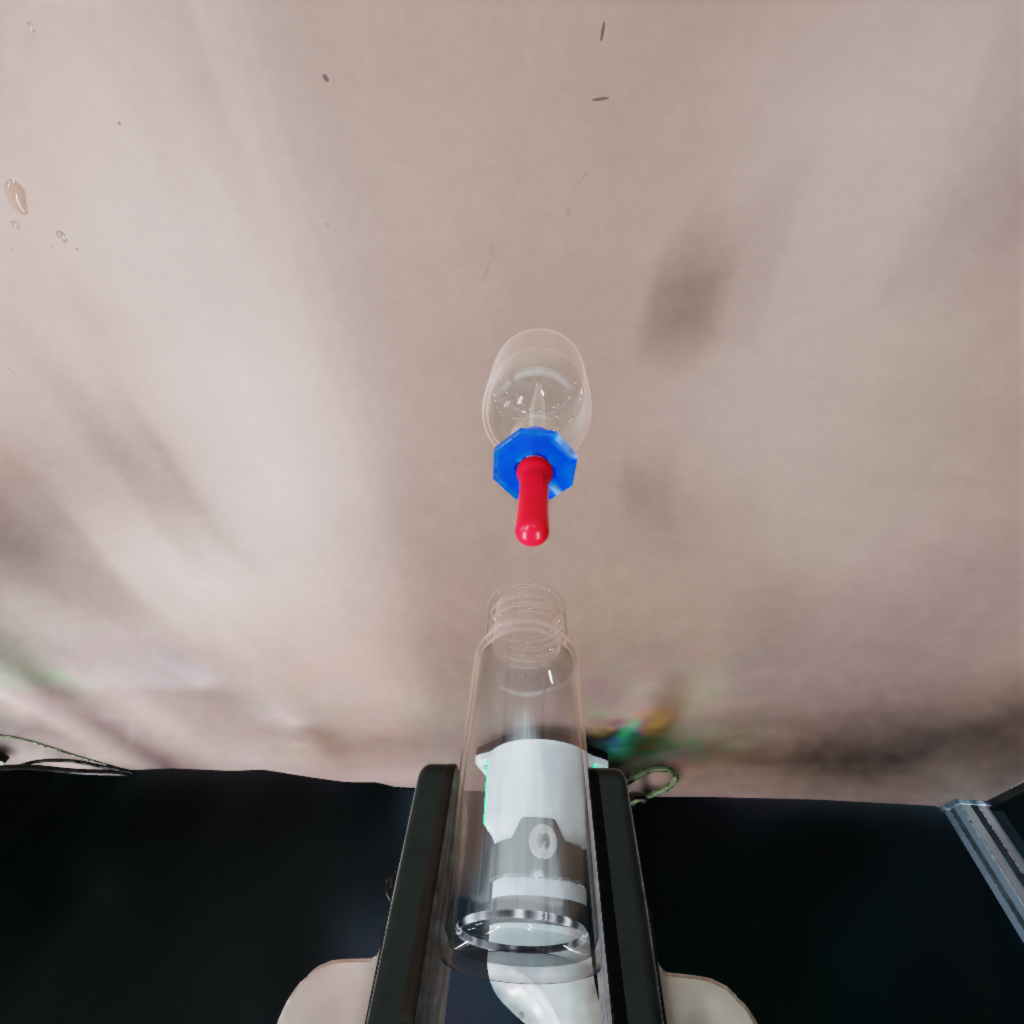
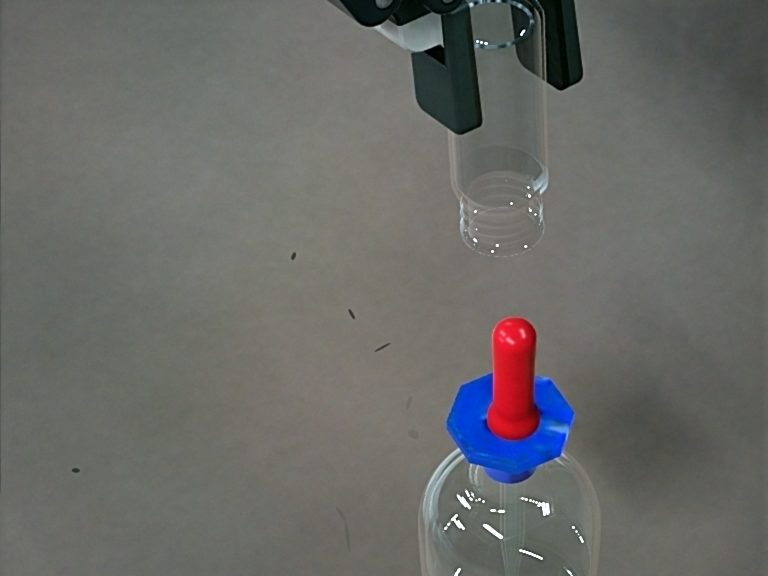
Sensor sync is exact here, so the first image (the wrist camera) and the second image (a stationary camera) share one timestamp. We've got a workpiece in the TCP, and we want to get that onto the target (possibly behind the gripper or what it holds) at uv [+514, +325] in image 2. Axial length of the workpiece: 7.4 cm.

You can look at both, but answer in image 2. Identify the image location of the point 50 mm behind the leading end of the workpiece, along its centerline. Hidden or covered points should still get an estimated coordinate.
(495, 86)
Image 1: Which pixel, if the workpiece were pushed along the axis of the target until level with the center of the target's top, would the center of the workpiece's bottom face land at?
(530, 528)
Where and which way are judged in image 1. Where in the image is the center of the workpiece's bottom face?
(526, 607)
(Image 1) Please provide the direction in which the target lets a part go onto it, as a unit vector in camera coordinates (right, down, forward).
[0.07, -0.65, 0.75]
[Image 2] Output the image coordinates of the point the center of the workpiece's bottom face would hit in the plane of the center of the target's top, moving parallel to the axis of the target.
(502, 312)
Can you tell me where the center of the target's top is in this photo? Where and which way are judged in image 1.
(531, 540)
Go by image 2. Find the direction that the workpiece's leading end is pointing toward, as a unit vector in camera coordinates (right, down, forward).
[0.07, 0.74, 0.67]
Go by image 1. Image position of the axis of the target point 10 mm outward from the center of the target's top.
(530, 560)
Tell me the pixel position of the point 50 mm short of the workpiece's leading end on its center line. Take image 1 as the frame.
(523, 794)
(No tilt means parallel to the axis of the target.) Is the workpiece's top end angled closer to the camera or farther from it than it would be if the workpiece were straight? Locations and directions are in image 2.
It's angled farther from the camera.
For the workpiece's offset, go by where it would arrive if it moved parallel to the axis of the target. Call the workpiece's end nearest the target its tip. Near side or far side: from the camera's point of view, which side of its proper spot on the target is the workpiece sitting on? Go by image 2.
Far side
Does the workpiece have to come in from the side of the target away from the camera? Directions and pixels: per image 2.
Yes
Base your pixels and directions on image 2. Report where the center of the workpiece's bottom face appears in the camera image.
(502, 230)
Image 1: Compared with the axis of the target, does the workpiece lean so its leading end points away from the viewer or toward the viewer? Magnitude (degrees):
away, 7°
